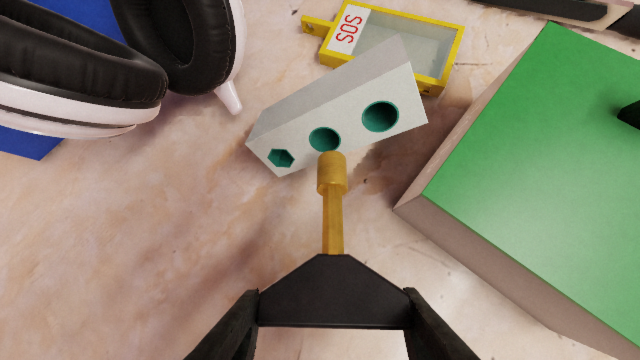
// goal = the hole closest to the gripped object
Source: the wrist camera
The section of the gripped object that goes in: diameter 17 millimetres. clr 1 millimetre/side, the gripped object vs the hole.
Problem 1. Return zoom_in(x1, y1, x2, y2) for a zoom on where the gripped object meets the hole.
zoom_in(230, 90, 400, 260)
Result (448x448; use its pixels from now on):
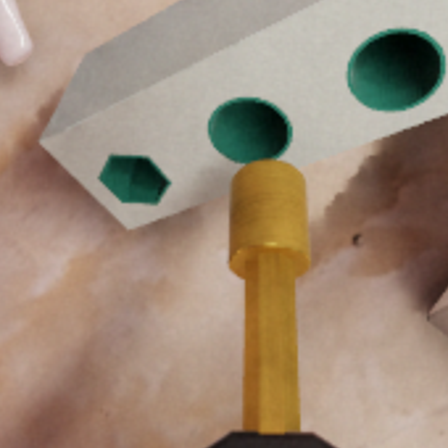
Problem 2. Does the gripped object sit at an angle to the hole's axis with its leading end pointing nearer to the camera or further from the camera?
nearer
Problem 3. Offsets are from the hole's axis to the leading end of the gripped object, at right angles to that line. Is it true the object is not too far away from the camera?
Yes
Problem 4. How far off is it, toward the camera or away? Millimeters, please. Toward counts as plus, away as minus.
+2.3 mm
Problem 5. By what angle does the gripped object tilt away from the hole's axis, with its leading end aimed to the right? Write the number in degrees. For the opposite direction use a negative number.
-6
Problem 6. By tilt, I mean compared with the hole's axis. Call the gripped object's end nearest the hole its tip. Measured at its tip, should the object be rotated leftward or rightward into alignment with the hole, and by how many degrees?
Rightward, 6°
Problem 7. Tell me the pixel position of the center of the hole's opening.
[249, 132]
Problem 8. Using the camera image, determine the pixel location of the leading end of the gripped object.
[268, 179]
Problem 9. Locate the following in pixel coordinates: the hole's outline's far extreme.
[246, 161]
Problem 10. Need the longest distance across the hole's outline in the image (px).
77
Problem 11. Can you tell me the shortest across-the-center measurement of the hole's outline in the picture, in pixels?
61
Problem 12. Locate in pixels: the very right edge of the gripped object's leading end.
[304, 180]
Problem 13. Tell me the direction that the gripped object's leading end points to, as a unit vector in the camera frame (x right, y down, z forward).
[0.02, -0.86, 0.51]
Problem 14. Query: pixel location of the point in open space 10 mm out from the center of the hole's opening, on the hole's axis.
[245, 159]
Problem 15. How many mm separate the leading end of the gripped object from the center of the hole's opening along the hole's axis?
18.2 mm
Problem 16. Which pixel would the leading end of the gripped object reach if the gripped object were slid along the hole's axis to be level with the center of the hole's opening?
[274, 128]
